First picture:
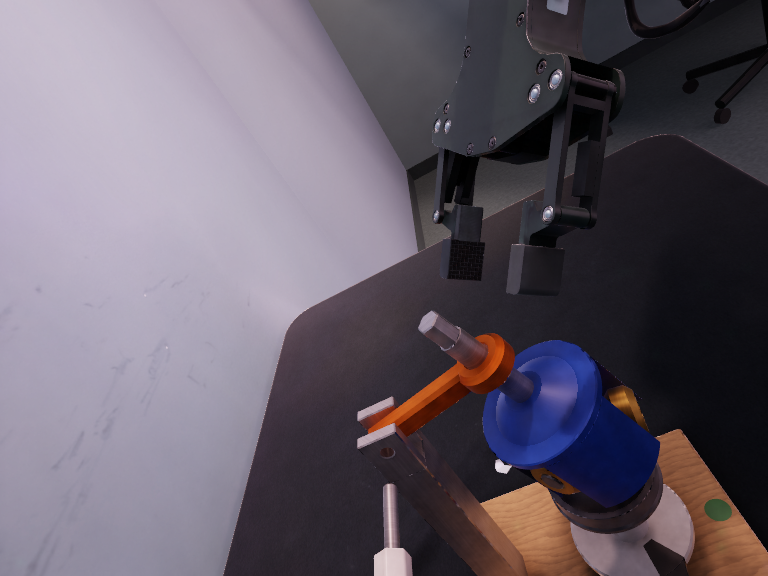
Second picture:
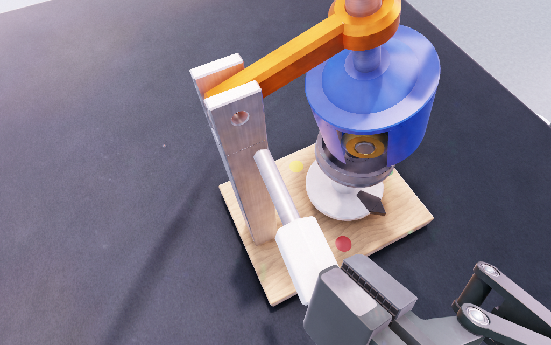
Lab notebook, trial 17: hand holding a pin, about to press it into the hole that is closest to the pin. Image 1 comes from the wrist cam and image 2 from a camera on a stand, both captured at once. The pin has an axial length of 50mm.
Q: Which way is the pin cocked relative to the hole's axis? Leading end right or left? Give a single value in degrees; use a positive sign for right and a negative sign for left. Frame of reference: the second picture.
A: +4

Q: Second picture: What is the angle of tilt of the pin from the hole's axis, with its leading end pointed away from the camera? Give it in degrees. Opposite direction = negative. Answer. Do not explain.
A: -4

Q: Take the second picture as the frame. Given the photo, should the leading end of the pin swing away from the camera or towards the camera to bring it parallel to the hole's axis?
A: away
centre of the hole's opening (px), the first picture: (387, 452)
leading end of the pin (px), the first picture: (389, 486)
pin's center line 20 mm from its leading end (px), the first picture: (391, 533)
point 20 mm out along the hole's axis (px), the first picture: (388, 491)
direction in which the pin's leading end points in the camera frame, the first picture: [-0.03, -0.61, 0.79]
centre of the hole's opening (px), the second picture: (239, 118)
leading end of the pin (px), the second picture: (260, 152)
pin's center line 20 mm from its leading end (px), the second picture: (283, 203)
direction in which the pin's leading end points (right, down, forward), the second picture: [-0.38, -0.83, 0.40]
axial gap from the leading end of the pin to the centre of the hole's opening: 18 mm
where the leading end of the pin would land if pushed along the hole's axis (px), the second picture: (241, 117)
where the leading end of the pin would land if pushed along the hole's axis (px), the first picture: (388, 452)

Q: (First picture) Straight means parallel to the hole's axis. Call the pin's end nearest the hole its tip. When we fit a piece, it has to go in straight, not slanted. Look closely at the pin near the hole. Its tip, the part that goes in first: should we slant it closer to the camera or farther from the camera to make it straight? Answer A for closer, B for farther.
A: B

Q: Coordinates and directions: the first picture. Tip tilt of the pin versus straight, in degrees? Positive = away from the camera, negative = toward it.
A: -5°
